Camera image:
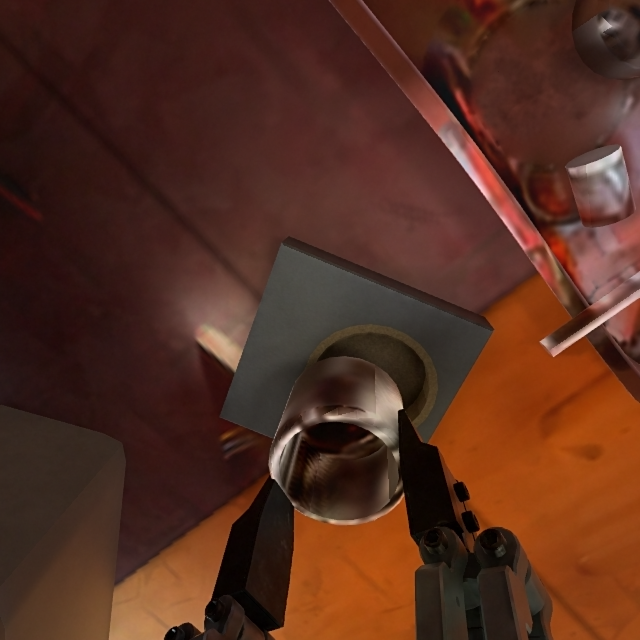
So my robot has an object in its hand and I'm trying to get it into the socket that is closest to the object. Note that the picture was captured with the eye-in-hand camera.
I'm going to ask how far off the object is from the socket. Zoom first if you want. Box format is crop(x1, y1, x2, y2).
crop(180, 220, 510, 550)
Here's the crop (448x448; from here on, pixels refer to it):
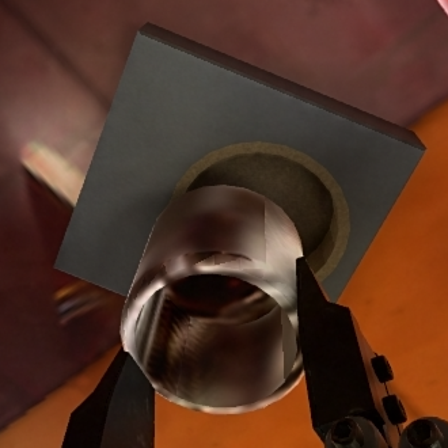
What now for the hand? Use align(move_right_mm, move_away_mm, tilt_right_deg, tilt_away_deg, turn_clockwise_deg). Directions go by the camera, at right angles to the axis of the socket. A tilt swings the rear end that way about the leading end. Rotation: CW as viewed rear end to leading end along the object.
align(10.5, -10.4, 1, 0, 0)
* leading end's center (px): (224, 255)
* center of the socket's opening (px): (256, 226)
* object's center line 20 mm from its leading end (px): (220, 288)
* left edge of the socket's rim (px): (177, 220)
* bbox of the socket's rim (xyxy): [177, 152, 338, 294]
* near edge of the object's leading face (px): (227, 184)
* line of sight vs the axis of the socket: 28.2°
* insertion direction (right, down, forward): [0.11, -0.33, 0.94]
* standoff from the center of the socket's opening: 2.8 mm
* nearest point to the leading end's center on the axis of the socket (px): (256, 230)
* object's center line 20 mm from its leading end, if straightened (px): (221, 288)
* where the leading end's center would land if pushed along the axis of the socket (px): (225, 250)
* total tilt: 0.7°
